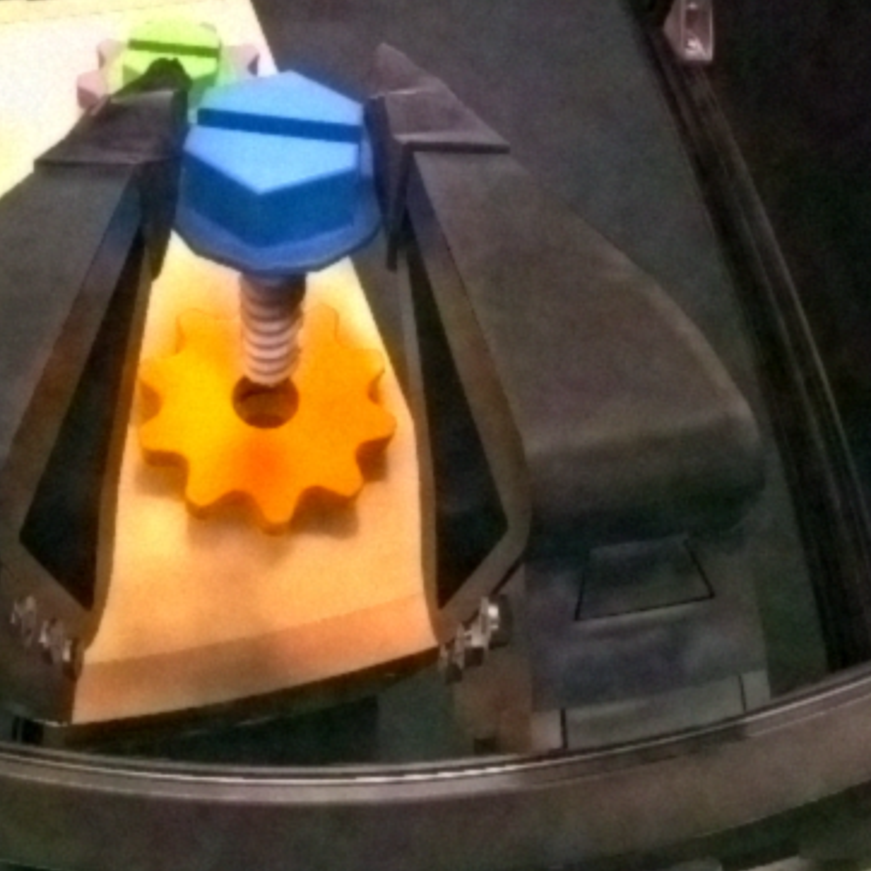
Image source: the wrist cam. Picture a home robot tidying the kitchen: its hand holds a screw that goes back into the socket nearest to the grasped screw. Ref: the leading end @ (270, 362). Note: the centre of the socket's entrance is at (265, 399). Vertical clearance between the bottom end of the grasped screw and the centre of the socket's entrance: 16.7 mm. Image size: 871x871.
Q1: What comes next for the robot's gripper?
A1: Swing the screw's tail end 5 degrees to the right and 7 degrees toward the viewer, pivoting on its leading end. Then guide it straight in.
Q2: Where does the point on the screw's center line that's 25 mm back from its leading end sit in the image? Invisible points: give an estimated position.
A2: (272, 278)
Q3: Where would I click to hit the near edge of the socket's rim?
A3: (260, 428)
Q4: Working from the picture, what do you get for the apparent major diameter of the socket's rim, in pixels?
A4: 68
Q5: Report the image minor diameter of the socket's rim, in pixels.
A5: 58
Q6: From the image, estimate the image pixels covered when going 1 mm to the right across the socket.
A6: 5.0
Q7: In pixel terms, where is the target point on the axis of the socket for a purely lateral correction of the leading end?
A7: (272, 362)
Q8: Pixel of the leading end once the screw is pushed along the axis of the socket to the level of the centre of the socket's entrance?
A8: (263, 398)
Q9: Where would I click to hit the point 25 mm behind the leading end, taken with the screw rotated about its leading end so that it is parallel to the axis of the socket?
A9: (282, 294)
